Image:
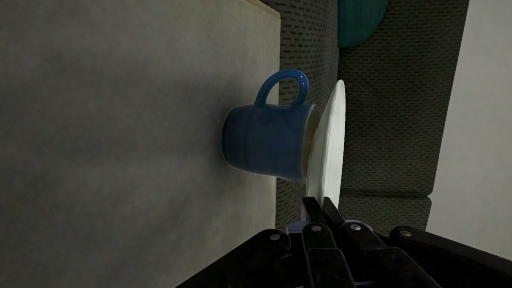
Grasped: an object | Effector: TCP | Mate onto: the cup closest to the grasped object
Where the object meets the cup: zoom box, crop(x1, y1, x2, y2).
crop(210, 30, 460, 280)
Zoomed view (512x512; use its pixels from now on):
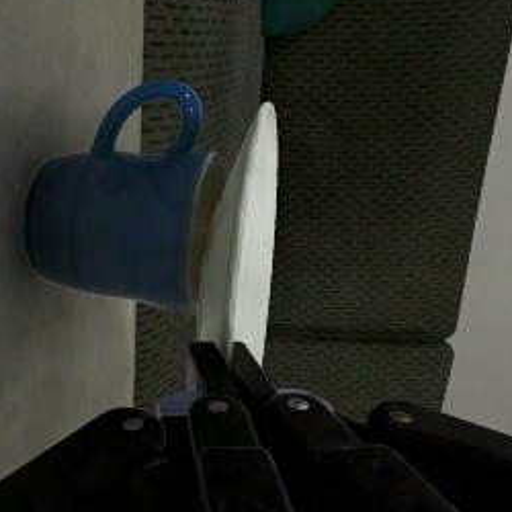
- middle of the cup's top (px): [209, 233]
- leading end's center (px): [214, 290]
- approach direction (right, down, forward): [-0.93, -0.10, 0.37]
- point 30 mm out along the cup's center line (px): [292, 242]
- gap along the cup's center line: 4 mm
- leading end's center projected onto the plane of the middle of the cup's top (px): [204, 289]
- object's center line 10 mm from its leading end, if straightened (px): [241, 294]
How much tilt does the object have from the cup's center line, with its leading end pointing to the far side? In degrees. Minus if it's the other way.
-0.9
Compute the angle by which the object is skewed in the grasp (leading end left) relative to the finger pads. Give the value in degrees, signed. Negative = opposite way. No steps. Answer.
68.7
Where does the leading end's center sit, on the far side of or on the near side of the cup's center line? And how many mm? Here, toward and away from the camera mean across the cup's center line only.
Unclear from this view: probably between 10 mm to the near side and 7 mm to the far side. I'd look again from closer, or from another side.
